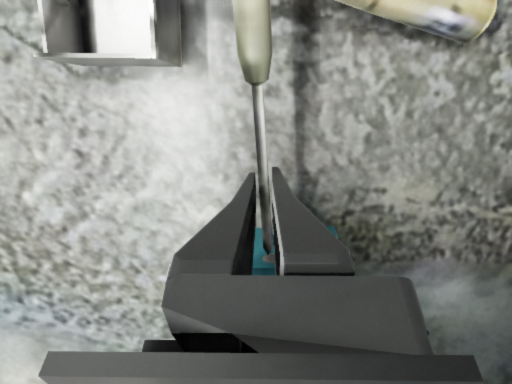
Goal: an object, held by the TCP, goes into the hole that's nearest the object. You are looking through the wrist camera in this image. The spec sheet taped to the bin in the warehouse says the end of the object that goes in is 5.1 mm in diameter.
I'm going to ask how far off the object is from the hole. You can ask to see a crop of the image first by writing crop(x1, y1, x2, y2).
crop(230, 180, 330, 280)
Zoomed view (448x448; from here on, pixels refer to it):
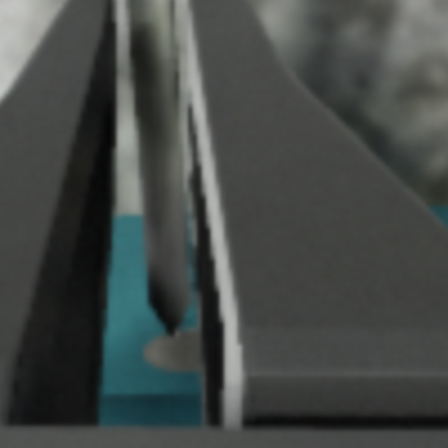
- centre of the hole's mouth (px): [193, 349]
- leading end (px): [172, 333]
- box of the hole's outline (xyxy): [148, 331, 238, 369]
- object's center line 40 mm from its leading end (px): [152, 39]
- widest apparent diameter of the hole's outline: 90 px
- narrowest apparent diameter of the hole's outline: 38 px
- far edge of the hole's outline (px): [192, 331]
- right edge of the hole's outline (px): [238, 346]
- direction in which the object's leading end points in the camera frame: [0.07, 0.87, 0.50]
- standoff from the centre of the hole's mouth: 2.1 mm
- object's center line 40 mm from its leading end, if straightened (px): [148, 4]
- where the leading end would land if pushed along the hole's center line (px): [174, 349]
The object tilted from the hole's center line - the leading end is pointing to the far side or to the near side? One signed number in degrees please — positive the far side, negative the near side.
15
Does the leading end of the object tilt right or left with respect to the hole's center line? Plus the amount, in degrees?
0 deg
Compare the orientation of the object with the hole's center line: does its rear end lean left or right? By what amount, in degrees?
0 deg
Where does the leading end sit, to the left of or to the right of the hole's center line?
left
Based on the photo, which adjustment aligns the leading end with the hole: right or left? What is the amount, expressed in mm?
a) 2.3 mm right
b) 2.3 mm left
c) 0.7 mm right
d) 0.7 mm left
a
